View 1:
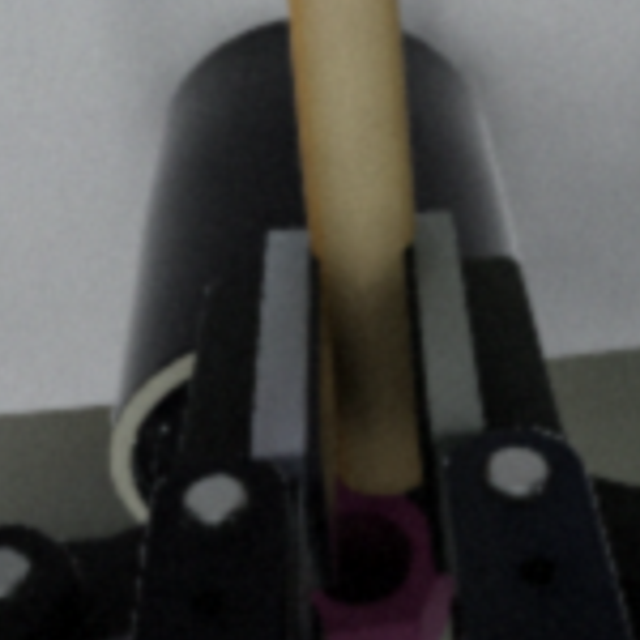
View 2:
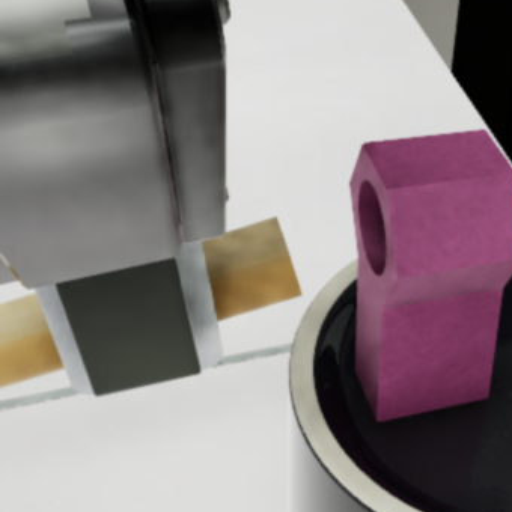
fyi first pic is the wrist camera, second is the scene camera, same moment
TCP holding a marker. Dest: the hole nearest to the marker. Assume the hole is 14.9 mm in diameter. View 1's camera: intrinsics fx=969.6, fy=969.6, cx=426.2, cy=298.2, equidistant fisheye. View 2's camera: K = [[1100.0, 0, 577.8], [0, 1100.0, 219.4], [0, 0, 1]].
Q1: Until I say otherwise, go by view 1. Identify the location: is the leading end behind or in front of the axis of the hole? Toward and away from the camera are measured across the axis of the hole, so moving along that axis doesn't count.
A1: behind
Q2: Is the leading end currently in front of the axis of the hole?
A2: no
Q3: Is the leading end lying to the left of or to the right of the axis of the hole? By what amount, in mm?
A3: right, 5.3 mm
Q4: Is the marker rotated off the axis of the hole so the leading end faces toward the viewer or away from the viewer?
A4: toward
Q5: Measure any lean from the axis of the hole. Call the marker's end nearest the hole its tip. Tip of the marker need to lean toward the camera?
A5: No
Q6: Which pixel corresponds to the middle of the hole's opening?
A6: (358, 556)
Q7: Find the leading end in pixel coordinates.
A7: (384, 461)
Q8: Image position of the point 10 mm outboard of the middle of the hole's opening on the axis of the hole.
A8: (351, 518)
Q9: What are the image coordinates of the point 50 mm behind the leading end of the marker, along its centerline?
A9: (351, 103)
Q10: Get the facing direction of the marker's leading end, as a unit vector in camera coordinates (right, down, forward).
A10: [0.05, 0.84, 0.54]
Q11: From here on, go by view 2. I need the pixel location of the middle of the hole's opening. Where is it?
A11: (371, 227)
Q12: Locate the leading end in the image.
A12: (289, 256)
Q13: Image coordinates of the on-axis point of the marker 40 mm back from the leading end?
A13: (21, 340)
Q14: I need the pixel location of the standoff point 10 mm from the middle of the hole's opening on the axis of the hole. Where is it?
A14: (306, 237)
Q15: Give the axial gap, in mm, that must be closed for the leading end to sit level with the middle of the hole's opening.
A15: 11.5 mm
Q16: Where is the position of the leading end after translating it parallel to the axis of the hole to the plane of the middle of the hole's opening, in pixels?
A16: (360, 245)
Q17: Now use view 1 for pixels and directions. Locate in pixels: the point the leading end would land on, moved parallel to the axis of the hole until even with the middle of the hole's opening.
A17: (389, 507)
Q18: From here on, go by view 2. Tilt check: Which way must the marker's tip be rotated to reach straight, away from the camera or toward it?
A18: The tip must be rotated 9° away from the camera.
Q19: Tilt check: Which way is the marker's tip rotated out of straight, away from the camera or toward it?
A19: The tip is rotated 9° toward the camera.
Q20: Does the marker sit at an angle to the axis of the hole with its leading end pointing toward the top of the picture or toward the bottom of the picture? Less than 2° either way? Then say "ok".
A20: up
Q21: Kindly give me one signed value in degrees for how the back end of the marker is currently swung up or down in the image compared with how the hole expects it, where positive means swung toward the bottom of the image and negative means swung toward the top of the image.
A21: +9°
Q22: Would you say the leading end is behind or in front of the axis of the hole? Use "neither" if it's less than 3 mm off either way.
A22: behind
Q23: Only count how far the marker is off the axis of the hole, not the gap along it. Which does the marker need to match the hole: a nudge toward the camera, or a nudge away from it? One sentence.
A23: It needs a nudge toward the camera.
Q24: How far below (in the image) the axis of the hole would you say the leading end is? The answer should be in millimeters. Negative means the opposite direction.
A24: 2.5
